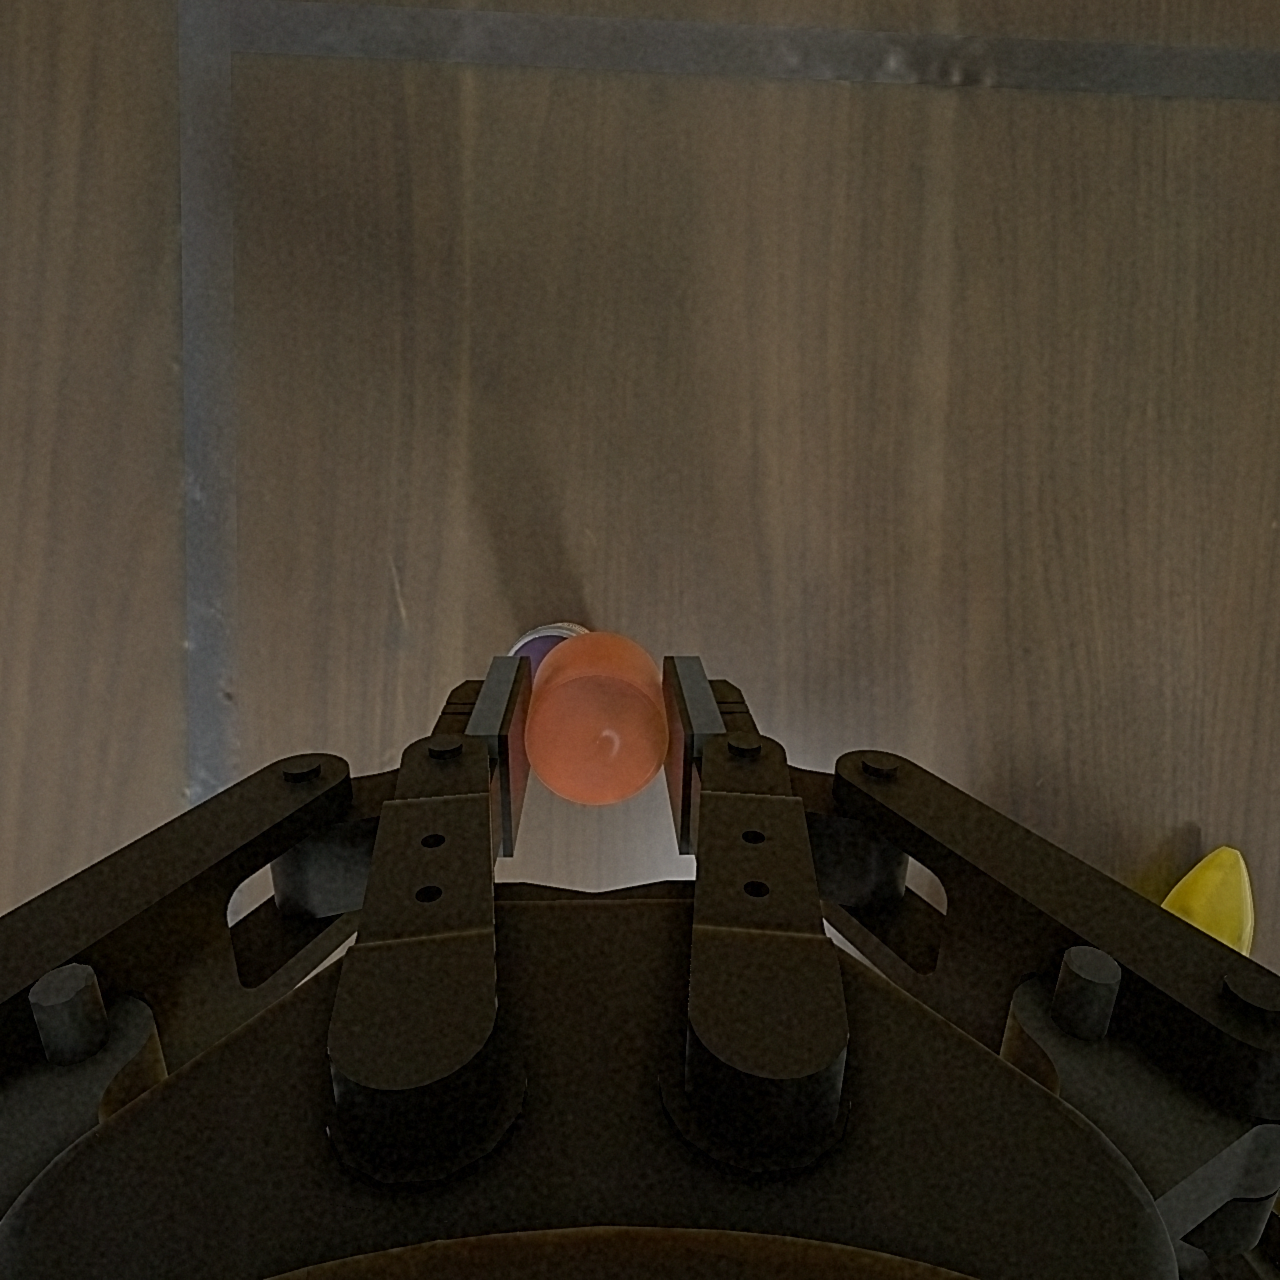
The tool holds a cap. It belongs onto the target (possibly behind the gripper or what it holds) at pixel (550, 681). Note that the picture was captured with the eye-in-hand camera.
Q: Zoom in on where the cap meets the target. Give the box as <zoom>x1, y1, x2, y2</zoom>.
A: <zoom>450, 530, 750, 830</zoom>
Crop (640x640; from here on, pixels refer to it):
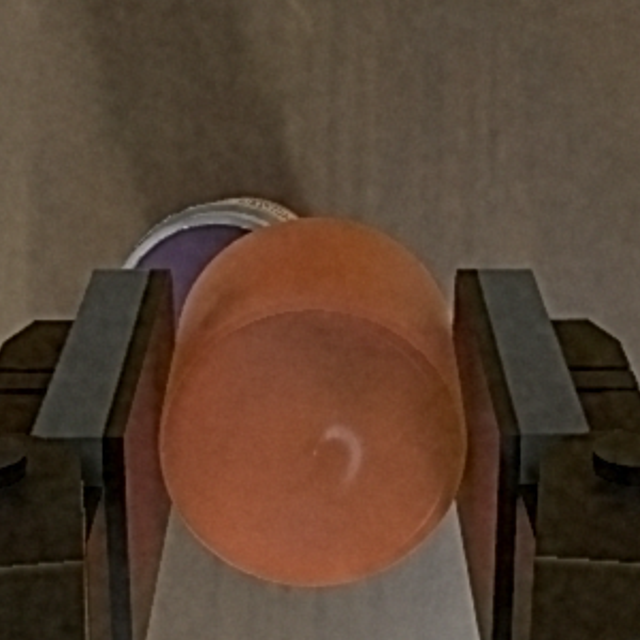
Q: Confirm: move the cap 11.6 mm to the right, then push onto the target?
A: Not yet. That move goes the wrong way. Swing the cap's tail end 15° toward the top of the picture, pivoting on its leading end. Move the cap 11.6 mm to the left. Then slide it straight on.
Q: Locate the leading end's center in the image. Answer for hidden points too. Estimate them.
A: [315, 349]
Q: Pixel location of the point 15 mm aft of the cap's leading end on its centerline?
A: [314, 408]
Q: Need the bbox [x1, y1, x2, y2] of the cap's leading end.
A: [177, 217, 452, 475]
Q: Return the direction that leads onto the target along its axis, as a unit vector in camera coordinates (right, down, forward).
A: [-0.05, -0.03, 1.00]
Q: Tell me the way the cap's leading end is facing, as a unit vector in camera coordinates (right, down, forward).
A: [-0.04, -0.29, 0.96]
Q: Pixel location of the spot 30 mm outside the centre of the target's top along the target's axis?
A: [197, 347]
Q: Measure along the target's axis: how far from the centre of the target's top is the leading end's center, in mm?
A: Unclear when looking along the axis: probably 24 to 44 mm. A side view would settle it.
